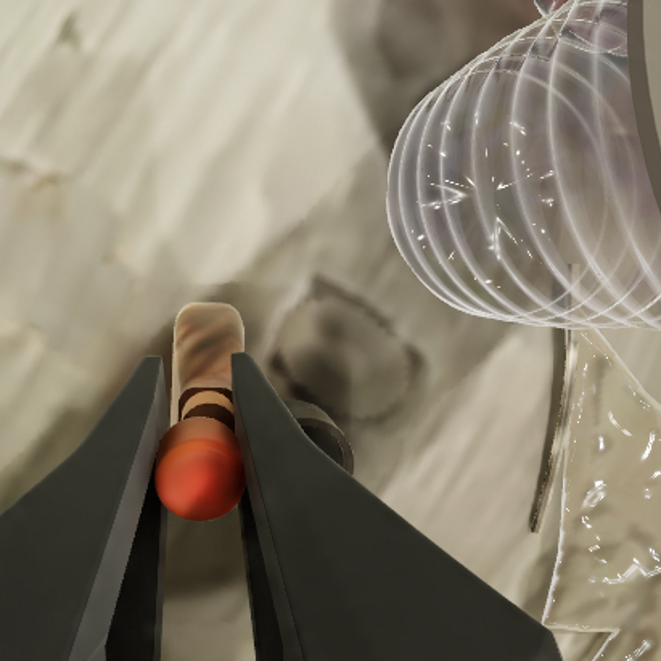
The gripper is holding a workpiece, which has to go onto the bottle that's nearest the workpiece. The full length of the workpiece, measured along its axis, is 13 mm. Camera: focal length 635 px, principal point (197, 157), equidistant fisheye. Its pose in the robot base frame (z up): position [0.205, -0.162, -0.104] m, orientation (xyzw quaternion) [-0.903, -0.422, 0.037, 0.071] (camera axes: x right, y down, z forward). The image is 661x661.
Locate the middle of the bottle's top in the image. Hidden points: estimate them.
(209, 430)
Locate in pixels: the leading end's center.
(199, 454)
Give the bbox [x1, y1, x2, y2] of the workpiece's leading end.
[157, 414, 241, 492]
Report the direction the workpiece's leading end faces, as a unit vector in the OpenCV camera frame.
[0.00, 0.16, 0.99]
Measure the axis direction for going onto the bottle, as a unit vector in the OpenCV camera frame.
[0.01, 0.16, 0.99]
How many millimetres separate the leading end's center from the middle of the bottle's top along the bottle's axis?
7 mm
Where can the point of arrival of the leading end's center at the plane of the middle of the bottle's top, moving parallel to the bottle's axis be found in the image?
(199, 442)
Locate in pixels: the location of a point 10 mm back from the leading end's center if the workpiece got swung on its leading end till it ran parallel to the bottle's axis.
(199, 475)
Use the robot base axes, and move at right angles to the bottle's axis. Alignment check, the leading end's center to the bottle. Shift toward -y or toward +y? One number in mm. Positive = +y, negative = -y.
2
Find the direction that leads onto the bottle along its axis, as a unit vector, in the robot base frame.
[0.00, 0.00, -1.00]
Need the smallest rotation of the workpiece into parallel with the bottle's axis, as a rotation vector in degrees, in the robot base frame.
[1, 0, 0]
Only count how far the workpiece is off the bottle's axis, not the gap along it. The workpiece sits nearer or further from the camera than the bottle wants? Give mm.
Further, 2 mm.
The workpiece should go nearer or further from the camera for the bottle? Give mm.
Nearer, 2 mm.
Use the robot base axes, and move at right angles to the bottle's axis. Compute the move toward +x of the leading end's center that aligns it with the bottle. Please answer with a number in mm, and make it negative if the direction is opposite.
-1
